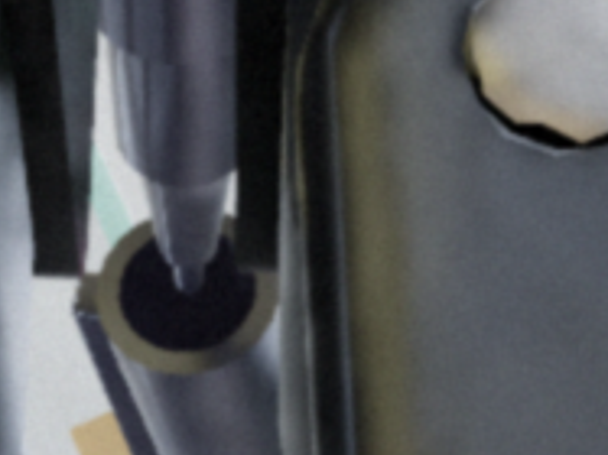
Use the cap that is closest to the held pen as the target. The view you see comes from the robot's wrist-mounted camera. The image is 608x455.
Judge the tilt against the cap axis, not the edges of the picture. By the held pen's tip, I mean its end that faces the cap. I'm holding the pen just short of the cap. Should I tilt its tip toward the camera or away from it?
Away from the camera.
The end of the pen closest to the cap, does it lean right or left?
It leans left.
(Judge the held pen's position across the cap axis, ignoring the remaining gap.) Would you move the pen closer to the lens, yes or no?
No
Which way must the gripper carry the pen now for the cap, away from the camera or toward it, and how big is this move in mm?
Away from the camera, 1.7 mm.
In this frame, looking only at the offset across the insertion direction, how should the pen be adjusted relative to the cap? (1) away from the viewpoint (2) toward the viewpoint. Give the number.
1
